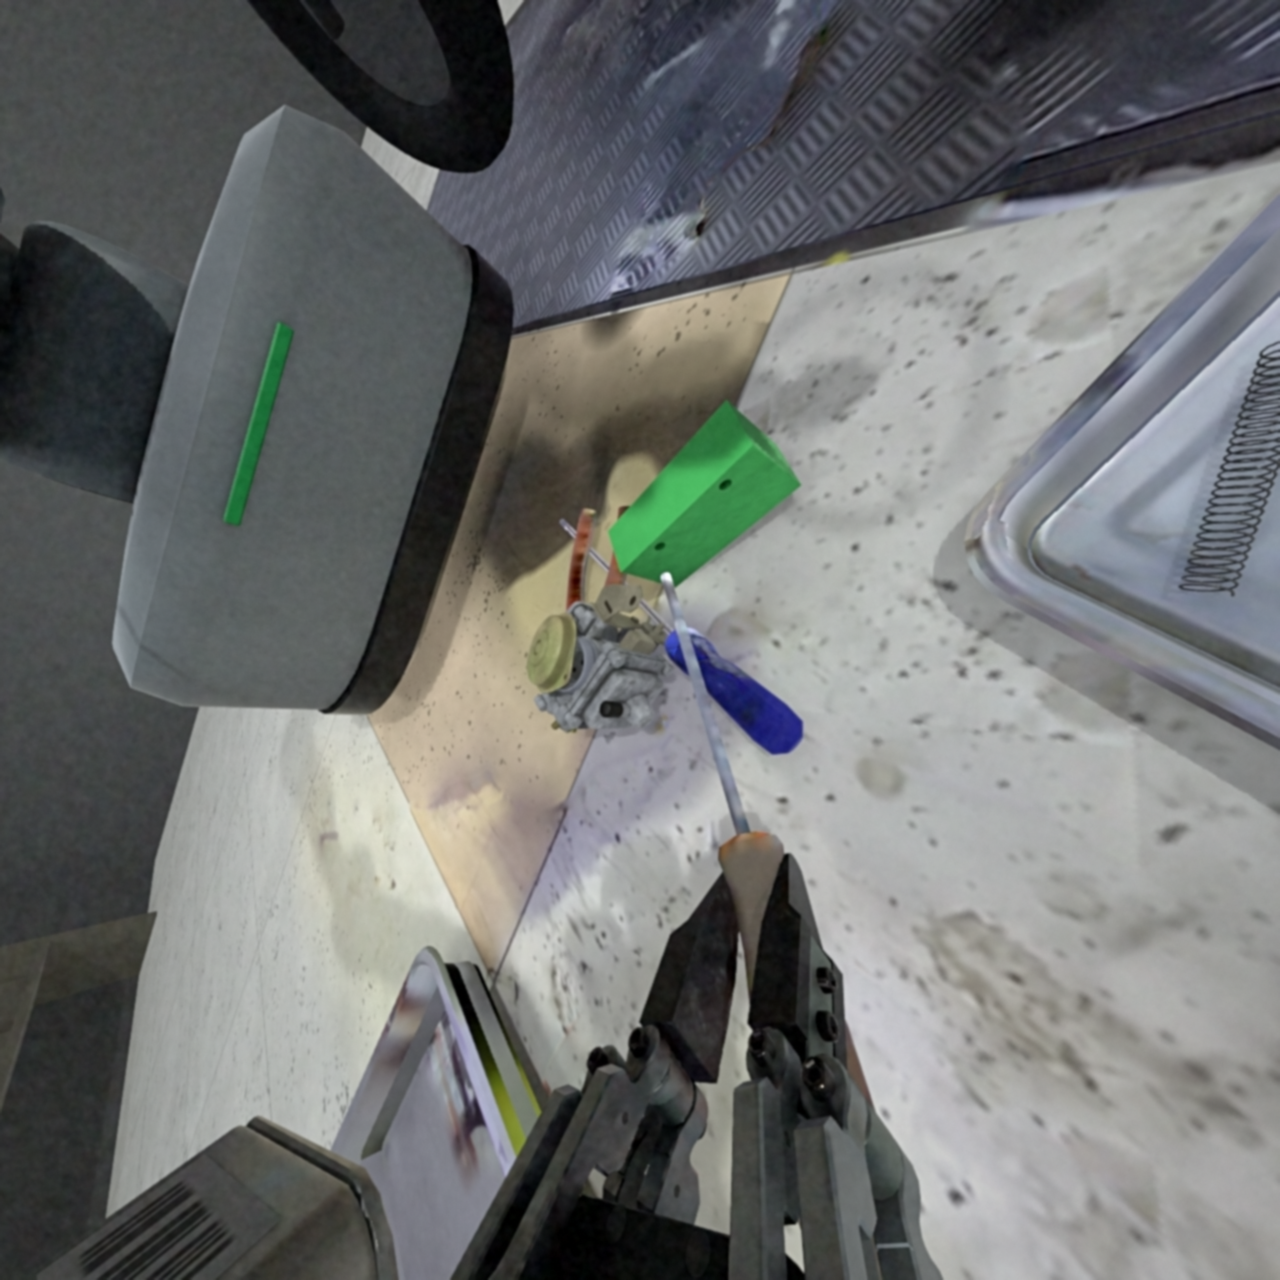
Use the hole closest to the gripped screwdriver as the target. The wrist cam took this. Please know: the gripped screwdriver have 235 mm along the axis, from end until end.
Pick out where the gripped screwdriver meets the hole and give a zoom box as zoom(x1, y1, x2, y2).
zoom(590, 500, 730, 640)
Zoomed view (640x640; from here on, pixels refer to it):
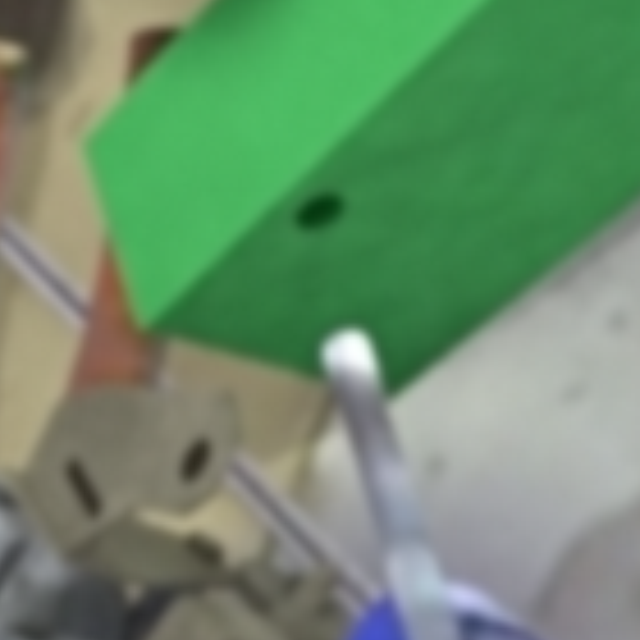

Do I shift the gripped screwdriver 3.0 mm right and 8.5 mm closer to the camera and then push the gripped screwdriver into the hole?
No. That move goes the wrong way. Swing the gripped screwdriver's rear end 4 deg right and 9 deg farther from the camera, pivoting on its leading end. Shift the gripped screwdriver 3.0 mm right and 8.5 mm farther from the camera. Then push it straight in.

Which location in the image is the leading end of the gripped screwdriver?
(344,344)

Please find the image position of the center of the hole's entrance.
(319,212)

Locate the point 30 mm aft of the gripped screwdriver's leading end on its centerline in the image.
(398,538)

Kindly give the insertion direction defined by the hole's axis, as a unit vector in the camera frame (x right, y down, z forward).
[-0.27, -0.87, 0.41]

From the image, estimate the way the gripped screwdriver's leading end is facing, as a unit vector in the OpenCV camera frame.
[-0.17, -0.83, 0.53]

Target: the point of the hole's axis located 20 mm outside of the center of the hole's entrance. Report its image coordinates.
(365,331)

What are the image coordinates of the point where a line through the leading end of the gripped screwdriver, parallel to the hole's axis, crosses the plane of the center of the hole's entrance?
(284,183)
